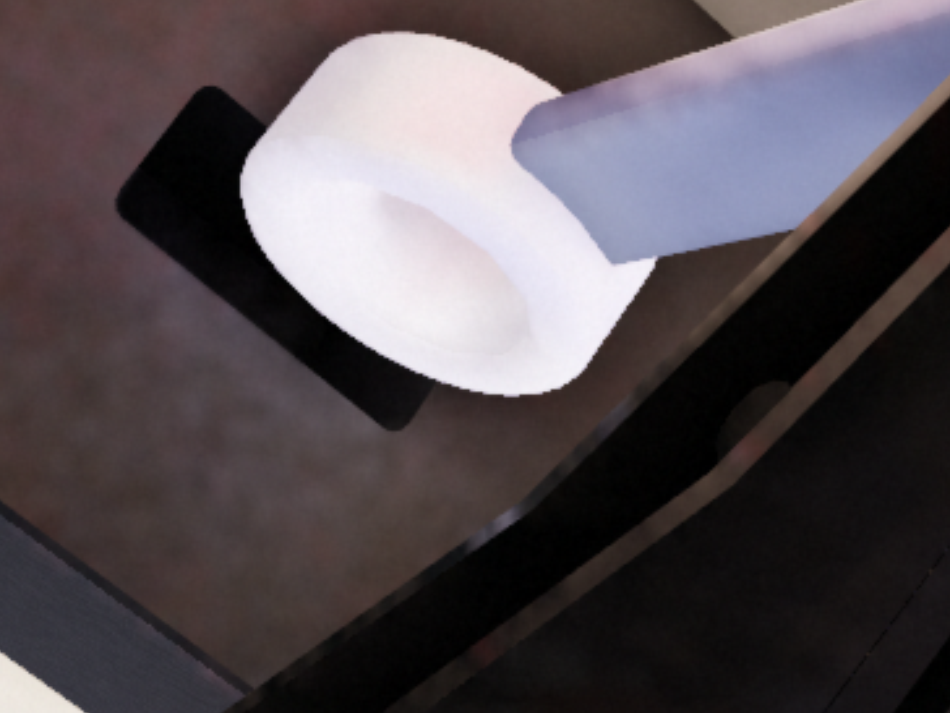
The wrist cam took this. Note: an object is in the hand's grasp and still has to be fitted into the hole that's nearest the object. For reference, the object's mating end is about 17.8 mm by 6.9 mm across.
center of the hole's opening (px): (303, 260)
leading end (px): (342, 248)
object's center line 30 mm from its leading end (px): (762, 138)
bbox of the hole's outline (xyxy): [109, 72, 483, 443]
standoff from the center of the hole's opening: 3.8 mm
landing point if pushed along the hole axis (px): (304, 254)
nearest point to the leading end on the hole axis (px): (341, 255)

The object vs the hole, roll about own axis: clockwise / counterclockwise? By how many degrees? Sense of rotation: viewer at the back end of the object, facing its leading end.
clockwise, 2.2 degrees

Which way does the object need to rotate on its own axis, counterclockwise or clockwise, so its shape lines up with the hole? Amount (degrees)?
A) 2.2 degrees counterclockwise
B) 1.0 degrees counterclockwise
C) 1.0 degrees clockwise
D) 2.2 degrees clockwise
A

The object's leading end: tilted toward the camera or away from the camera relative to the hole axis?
toward

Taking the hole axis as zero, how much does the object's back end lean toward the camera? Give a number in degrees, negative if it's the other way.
-4.4

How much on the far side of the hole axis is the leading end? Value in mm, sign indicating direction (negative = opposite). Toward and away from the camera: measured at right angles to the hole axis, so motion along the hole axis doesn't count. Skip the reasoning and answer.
0.1

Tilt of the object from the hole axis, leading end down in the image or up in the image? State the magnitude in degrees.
down, 3.8 degrees

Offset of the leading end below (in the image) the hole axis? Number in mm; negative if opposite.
-0.3
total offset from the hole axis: 0.3 mm
